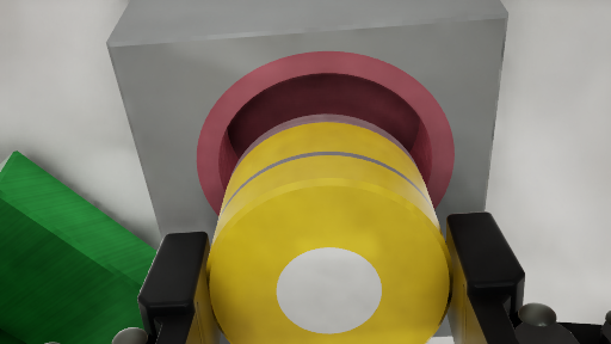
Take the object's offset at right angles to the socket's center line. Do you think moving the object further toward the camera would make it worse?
No
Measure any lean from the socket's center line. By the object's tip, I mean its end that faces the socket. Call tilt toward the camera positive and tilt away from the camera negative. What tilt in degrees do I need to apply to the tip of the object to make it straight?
+11°
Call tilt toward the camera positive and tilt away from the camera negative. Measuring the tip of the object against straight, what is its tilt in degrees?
-11°
